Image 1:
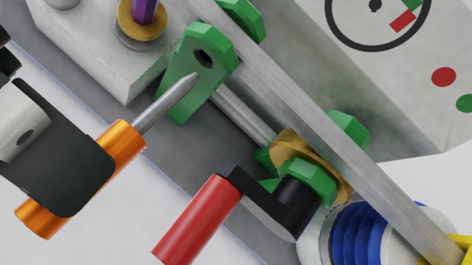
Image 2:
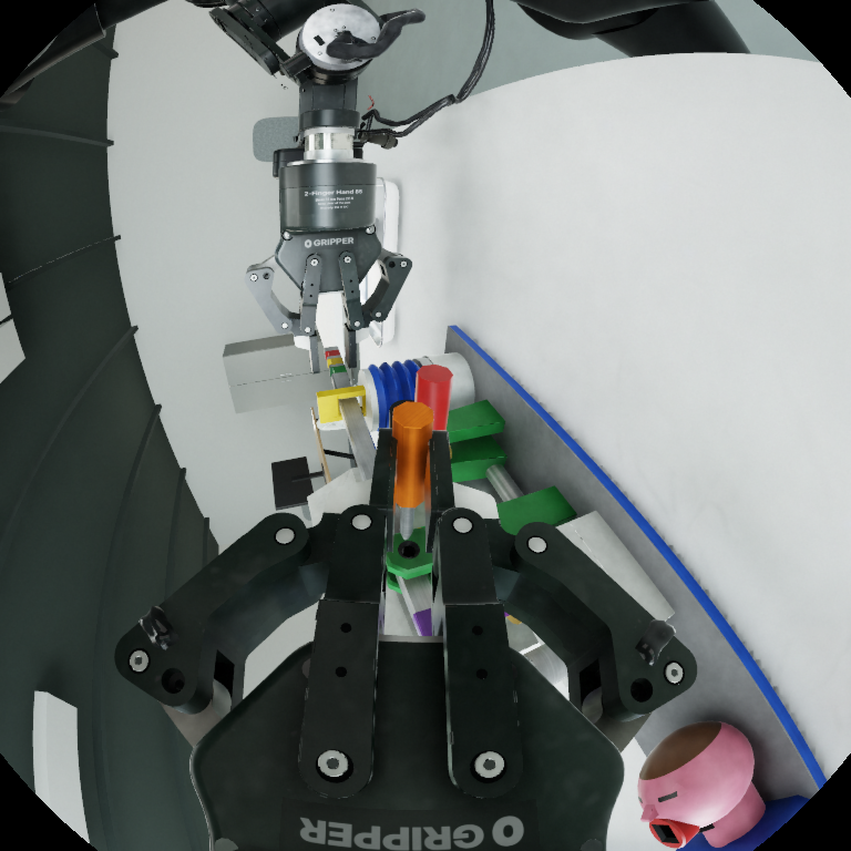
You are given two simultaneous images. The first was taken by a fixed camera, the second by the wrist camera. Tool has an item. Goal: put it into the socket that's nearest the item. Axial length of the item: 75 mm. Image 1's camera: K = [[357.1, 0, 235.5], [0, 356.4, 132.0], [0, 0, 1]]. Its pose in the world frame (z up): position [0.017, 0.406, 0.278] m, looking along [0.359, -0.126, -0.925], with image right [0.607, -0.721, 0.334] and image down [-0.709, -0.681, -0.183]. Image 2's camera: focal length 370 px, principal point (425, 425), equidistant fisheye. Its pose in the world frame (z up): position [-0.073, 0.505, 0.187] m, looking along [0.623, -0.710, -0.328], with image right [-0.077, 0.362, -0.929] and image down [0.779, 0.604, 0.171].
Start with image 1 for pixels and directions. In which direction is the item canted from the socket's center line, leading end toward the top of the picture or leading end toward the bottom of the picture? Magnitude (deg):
3° down
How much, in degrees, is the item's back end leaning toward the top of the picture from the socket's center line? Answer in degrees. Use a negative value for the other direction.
+3
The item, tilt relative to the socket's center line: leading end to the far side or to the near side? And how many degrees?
1° to the far side
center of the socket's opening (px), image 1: (203, 58)
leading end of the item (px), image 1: (196, 74)
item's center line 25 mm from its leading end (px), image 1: (149, 117)
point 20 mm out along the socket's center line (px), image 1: (169, 92)
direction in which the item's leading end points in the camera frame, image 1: [0.63, -0.67, 0.39]
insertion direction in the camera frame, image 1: [0.61, -0.71, 0.36]
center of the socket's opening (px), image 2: (408, 549)
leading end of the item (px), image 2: (406, 537)
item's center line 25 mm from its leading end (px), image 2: (407, 506)
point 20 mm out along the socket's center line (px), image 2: (410, 525)
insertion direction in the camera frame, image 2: [-0.08, 0.78, 0.62]
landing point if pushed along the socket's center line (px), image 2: (405, 545)
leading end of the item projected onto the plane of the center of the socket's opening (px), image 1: (209, 62)
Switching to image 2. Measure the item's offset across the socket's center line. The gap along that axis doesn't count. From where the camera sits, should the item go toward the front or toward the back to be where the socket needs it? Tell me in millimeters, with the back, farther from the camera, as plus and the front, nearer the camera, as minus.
-2.2 mm
